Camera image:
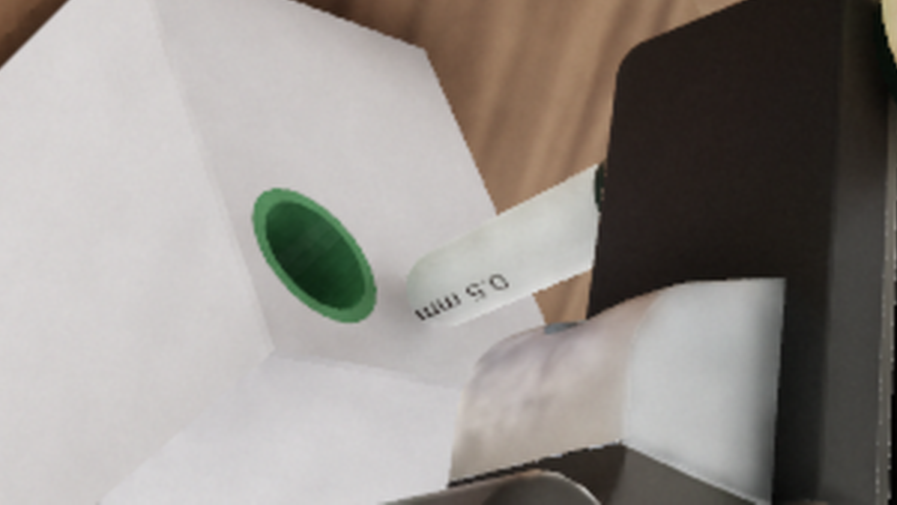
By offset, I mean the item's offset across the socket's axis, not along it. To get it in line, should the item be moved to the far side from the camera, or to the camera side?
To the camera side, 7 mm.
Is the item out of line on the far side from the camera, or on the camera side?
On the far side from the camera, 7 mm.
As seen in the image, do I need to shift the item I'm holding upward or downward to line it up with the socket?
upward
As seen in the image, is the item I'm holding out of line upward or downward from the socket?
downward
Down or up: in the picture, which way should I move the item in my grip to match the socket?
up
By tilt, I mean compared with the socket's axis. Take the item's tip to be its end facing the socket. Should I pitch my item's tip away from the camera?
No.
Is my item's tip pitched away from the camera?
Yes.
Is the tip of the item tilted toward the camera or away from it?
away
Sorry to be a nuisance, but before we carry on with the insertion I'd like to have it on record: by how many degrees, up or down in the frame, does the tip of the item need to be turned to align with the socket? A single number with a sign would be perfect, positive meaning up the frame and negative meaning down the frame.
-10.5°
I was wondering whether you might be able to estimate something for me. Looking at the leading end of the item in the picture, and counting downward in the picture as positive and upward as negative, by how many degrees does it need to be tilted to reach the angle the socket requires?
+10.5°
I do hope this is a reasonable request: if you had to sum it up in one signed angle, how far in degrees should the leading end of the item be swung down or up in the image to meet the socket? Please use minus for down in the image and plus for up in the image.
-10.5°
